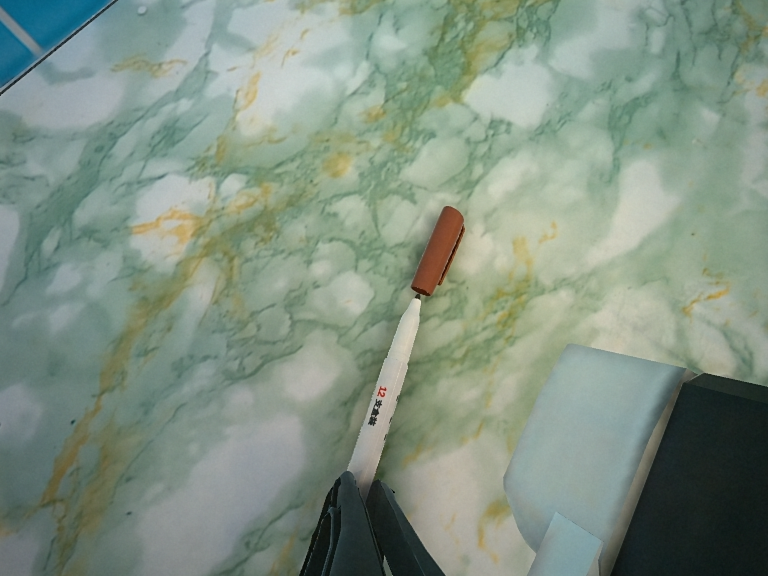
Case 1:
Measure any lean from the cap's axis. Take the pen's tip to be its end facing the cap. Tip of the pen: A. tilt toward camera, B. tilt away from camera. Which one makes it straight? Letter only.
A
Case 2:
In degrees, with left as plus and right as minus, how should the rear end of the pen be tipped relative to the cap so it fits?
+5°
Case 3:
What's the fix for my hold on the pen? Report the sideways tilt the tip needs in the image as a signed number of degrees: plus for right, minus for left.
5°
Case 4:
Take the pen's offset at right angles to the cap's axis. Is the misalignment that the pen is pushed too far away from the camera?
No
